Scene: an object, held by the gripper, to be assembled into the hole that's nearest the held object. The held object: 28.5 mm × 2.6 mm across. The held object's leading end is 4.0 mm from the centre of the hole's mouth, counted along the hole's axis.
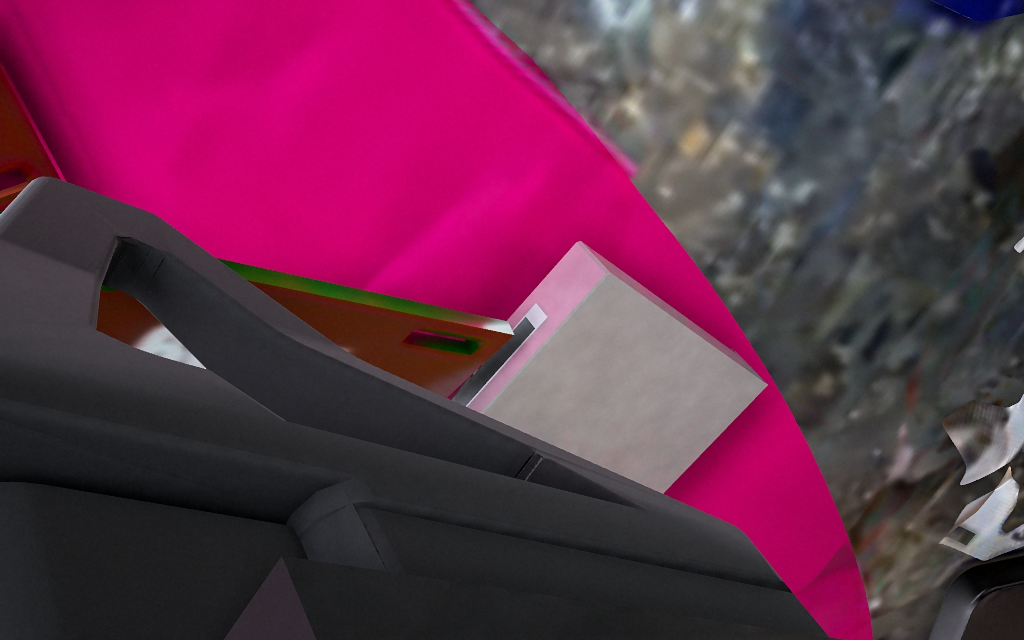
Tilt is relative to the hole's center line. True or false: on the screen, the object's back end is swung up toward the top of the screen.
False
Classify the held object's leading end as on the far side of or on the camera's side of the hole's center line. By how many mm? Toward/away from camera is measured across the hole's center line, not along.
far side, 0.2 mm
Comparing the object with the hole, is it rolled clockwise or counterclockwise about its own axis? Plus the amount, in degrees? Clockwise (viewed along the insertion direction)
clockwise, 14°
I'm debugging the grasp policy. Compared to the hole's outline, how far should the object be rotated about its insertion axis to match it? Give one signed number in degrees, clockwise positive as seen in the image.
-14°
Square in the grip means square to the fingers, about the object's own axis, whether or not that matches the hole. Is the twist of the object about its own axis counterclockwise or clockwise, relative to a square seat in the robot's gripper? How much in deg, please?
clockwise, 16°
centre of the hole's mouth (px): x=471, y=389
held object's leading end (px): x=453, y=382
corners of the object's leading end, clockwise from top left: x=396, y=426, x=507, y=321, x=514, y=334, x=401, y=439
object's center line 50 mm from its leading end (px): x=168, y=340
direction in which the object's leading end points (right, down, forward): [0.67, 0.15, 0.73]
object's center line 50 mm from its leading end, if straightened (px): x=193, y=256
